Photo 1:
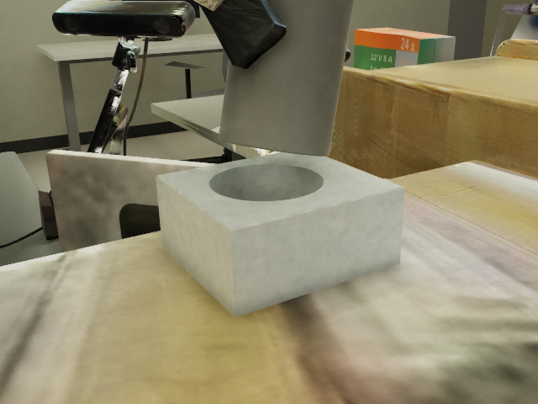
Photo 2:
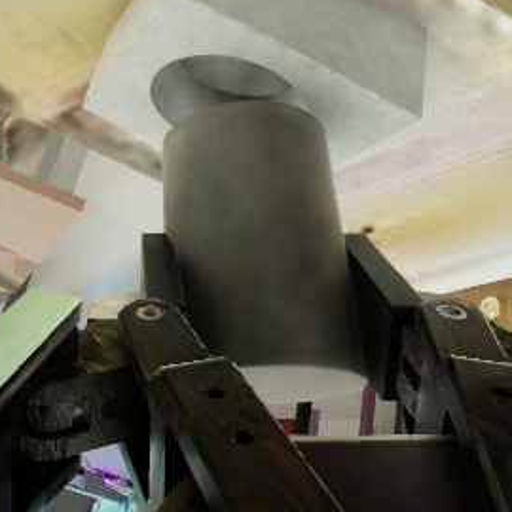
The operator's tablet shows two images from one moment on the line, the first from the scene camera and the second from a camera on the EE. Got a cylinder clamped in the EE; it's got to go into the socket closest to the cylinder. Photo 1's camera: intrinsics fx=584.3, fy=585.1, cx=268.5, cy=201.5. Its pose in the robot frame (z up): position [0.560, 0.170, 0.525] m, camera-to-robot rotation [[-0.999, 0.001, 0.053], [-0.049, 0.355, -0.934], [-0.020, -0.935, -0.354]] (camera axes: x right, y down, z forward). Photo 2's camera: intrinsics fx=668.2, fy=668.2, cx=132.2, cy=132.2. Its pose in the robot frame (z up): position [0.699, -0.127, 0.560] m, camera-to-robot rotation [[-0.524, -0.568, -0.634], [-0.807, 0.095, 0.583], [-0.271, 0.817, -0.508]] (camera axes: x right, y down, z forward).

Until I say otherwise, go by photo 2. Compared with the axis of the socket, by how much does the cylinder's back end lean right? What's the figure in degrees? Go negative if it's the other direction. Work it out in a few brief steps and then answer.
Leading end at (242, 144)
50 mm back along its center line: (260, 335)
If it were straight, that would be at (201, 326)
The difference has a component of 59.8 px right
At about 4.49 px/mm, that's 59.8 / 4.49 = 13.3 mm
Its back end leans asin(13.3 / 50) = 15° that way, so its leading end points left
Final answer: +15
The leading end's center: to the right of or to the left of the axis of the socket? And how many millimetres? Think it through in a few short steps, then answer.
Leading end at (242, 144), socket at (226, 106)
Gap along the axis ≈ 11.4 mm
Pushed straight in, it lands at (250, 110)
Its miss has a component of 24.7 px right
Scale that way ≈ 3.67 px/mm
Offset = 24.7 / 3.67 = 6.7 mm
Final answer: 6.7 mm right
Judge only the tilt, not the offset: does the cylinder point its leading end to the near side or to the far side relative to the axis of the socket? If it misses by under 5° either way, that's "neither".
neither
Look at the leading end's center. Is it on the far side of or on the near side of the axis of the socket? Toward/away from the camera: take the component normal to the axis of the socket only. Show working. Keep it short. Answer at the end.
Photo 2: leading end at (242, 144), socket at (226, 106)
Photo 1: leading end at (273, 147), socket at (266, 181)
Let g be the gap along the axis, d the offset away from photo 2's camera, and s the offset to the right in photo 2
s ≈ 6.7 mm
In photo 2 it looks 8.7 mm out along the axis: 0.82 g + 0.57 d - 0.01 s = 8.7
In photo 1 it looks 12.7 mm out along the axis: 0.95 g - 0.19 d + 0.26 s = 12.7
Solving: g = 11.3 mm, d = -0.9 mm
Final answer: Near side
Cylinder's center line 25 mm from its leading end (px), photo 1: (283, 82)
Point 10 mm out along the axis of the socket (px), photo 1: (265, 155)
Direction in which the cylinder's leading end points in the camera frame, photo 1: [-0.15, 0.98, 0.15]
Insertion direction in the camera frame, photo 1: [0.02, 0.93, 0.35]
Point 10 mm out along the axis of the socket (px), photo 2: (218, 136)
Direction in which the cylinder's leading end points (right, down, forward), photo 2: [0.01, -0.85, 0.52]
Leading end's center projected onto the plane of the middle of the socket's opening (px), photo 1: (274, 175)
